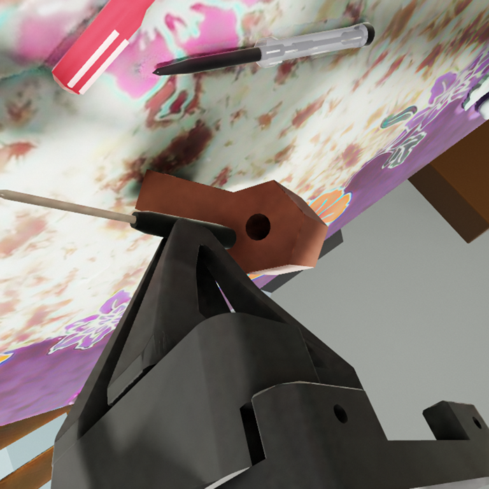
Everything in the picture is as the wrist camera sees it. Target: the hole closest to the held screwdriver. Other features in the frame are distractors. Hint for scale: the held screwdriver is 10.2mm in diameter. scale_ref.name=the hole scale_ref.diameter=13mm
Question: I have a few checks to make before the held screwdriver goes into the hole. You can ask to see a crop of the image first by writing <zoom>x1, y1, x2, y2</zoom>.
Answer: <zoom>190, 180, 300, 290</zoom>
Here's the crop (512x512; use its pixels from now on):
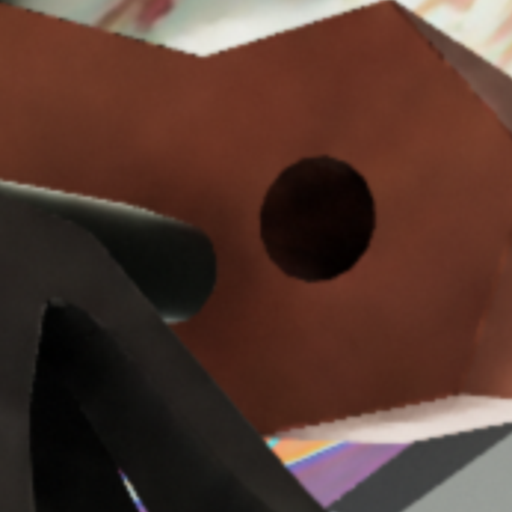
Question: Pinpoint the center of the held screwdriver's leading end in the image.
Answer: (195, 275)
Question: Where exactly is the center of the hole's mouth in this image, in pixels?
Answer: (316, 218)
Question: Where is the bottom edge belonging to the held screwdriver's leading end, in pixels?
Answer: (185, 319)
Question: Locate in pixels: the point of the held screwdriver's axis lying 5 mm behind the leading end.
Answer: (158, 268)
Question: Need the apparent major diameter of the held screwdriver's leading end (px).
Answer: 90 px
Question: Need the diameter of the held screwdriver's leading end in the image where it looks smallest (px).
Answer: 62 px
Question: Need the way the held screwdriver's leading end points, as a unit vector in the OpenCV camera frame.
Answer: [0.68, 0.13, 0.72]
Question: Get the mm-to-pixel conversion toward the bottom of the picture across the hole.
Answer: 9.7
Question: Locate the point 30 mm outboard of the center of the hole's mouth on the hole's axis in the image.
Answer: (178, 175)
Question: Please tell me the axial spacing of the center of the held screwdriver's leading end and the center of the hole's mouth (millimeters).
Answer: 15.3 mm
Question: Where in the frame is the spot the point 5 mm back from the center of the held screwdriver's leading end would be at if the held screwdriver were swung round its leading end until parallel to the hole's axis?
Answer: (170, 270)
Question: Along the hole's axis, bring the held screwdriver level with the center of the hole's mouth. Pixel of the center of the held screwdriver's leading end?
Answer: (264, 290)
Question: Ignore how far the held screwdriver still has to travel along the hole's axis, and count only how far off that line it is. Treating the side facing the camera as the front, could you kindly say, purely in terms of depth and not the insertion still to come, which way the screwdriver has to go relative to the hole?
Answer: Toward the front
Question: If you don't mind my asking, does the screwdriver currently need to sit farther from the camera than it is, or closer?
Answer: closer
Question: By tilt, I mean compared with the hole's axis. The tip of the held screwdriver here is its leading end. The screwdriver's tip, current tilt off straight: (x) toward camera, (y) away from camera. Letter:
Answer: x
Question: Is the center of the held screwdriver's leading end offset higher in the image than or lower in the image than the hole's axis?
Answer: Lower
